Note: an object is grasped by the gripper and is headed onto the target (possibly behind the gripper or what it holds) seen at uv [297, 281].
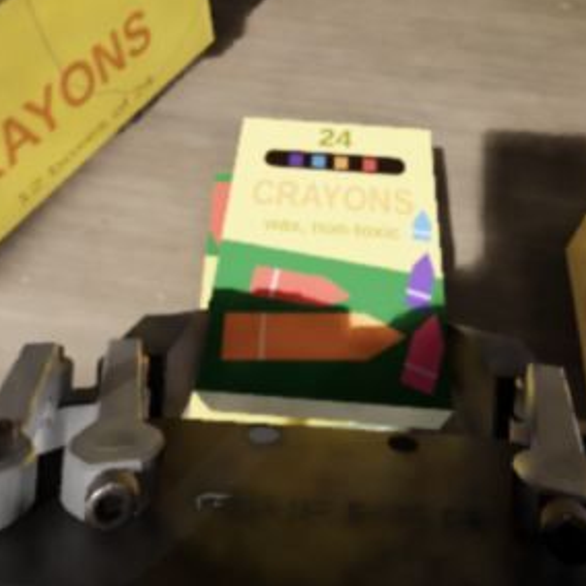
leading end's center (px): (331, 272)
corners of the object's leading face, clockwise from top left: (252, 158), (420, 169), (438, 429), (209, 412)
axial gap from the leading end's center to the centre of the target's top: 10 mm
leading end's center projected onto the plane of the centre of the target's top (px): (329, 284)
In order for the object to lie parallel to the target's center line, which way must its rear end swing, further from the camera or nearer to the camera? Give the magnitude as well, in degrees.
nearer, 1°
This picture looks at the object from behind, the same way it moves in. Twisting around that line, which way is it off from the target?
Clockwise.
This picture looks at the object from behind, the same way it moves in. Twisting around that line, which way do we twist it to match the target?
Counterclockwise.
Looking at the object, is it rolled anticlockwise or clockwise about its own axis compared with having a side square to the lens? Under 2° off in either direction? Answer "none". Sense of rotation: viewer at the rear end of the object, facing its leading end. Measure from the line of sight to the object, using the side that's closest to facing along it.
anticlockwise
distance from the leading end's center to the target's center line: 12 mm
